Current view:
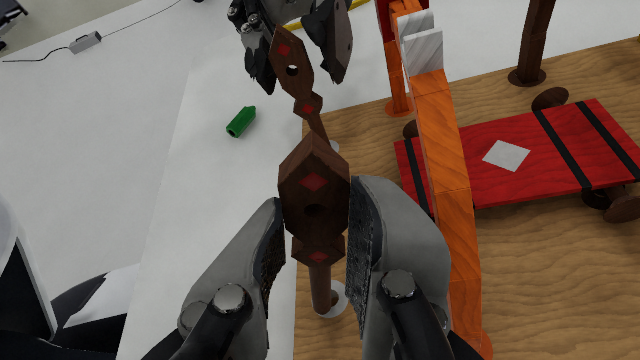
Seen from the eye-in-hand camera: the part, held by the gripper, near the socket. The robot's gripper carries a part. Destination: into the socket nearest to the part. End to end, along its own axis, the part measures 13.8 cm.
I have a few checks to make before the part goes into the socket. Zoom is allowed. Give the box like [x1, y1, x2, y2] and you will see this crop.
[270, 260, 370, 360]
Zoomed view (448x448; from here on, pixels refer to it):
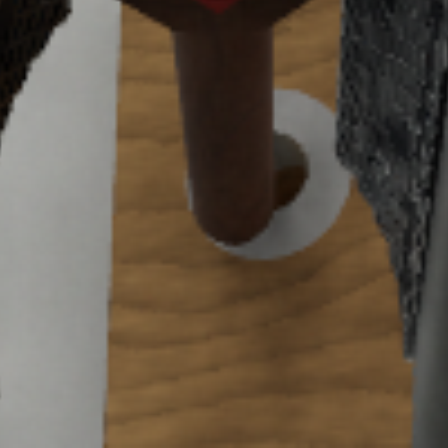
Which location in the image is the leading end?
(233, 213)
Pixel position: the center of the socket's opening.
(268, 171)
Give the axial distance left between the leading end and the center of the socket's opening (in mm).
3
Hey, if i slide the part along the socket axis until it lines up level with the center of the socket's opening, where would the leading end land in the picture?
(240, 222)
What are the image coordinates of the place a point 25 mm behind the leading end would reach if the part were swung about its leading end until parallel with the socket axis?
(176, 141)
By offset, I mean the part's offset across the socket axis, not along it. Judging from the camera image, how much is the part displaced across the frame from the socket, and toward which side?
4 mm toward the left
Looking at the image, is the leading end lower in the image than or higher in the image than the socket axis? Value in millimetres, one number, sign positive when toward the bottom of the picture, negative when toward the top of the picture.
7
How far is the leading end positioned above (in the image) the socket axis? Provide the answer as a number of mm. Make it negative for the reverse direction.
-7
